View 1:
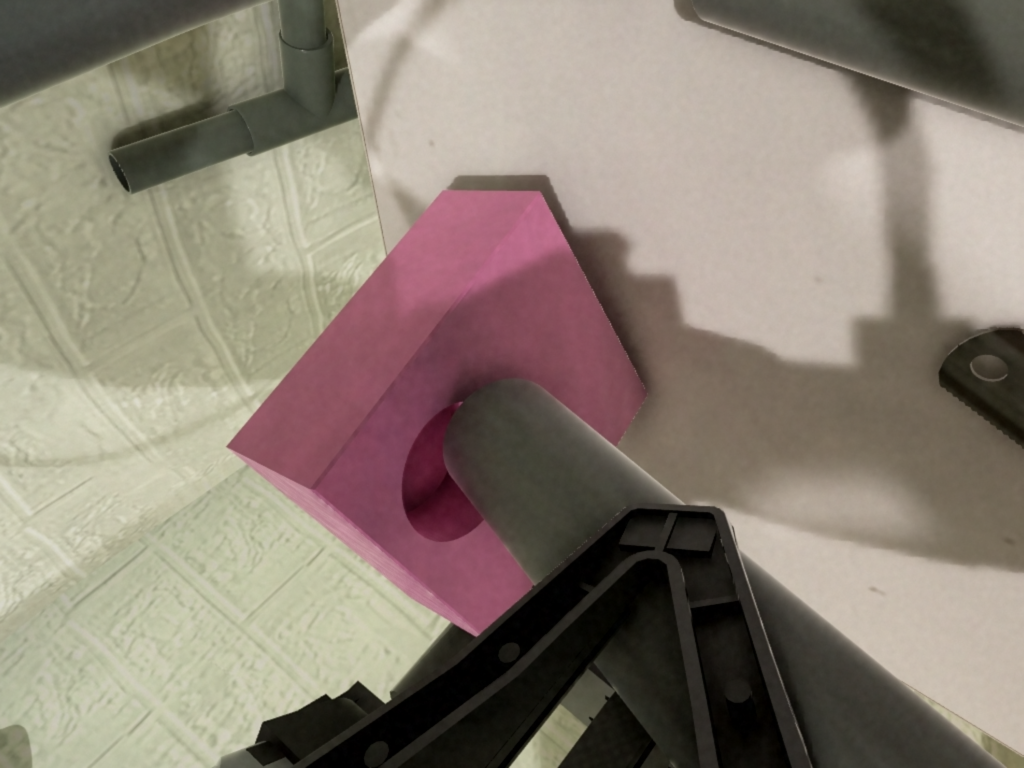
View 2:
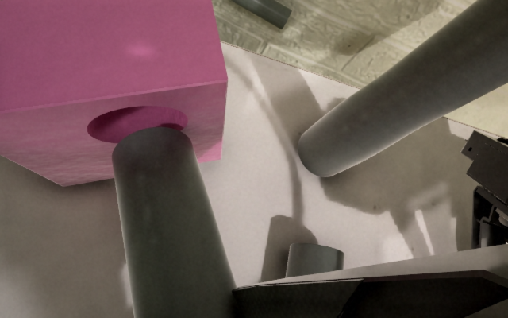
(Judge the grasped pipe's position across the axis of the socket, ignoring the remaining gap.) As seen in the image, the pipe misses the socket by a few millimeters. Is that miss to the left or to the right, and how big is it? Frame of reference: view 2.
To the right, 3.1 mm
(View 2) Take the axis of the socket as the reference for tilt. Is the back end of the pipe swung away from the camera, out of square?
No
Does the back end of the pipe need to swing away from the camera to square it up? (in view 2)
Yes
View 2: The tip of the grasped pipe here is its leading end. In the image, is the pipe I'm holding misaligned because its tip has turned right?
No
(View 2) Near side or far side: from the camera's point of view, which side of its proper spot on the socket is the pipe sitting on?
Far side
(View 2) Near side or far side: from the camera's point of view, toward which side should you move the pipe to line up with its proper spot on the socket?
Near side
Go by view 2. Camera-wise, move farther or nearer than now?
Nearer
